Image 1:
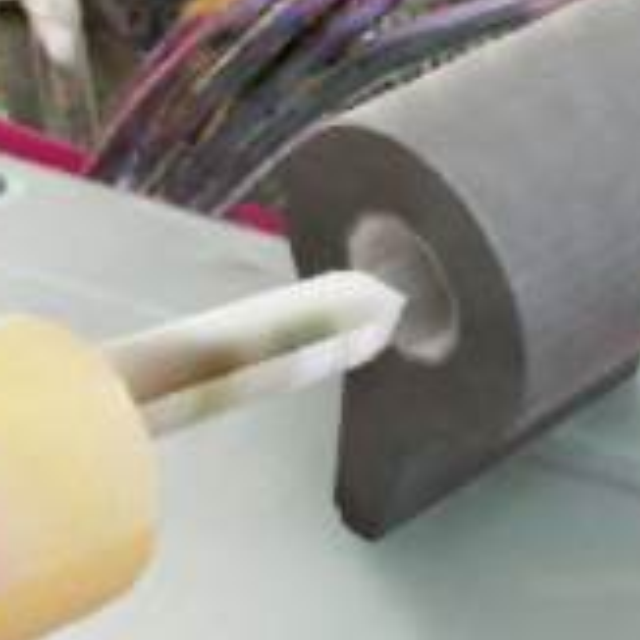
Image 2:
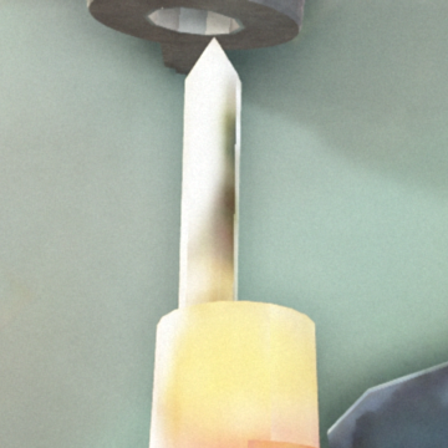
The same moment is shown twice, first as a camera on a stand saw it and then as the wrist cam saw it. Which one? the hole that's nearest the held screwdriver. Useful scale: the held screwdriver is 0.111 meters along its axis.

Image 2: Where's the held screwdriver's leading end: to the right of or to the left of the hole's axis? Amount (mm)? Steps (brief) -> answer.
Leading end at (214, 37), hole at (194, 21)
Gap along the axis ≈ 1.9 mm
Pushed straight in, it lands at (216, 18)
Its miss has a component of 21.5 px to the right
Scale that way ≈ 9.77 px/mm
Offset = 21.5 / 9.77 = 2.2 mm
=> 2.2 mm right
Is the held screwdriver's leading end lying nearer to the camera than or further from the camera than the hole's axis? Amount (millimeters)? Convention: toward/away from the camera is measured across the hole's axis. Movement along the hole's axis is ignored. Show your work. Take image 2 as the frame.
Image 2: leading end at (214, 37), hole at (194, 21)
Image 1: leading end at (406, 297), hole at (400, 288)
Let g be the gap along the axis, d the offset away from image 2's camera, and s the offset to the right in image 2
s ≈ 2.2 mm
In image 2 it looks 1.3 mm out along the axis: 0.97 g + 0.25 d = 1.3
In image 1 it looks 0.6 mm across the axis (down is positive): 0.55 d + 0.84 s = 0.6
Solving: g = 1.9 mm, d = -2.3 mm
=> 2.3 mm nearer
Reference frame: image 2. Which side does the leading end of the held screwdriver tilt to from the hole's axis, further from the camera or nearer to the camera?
further
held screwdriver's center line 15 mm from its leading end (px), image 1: (235, 357)
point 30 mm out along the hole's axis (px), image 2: (166, 313)
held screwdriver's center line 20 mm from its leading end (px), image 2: (210, 220)
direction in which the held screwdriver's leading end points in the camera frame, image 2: [0.02, -0.98, 0.22]
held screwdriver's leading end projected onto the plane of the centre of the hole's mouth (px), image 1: (429, 284)
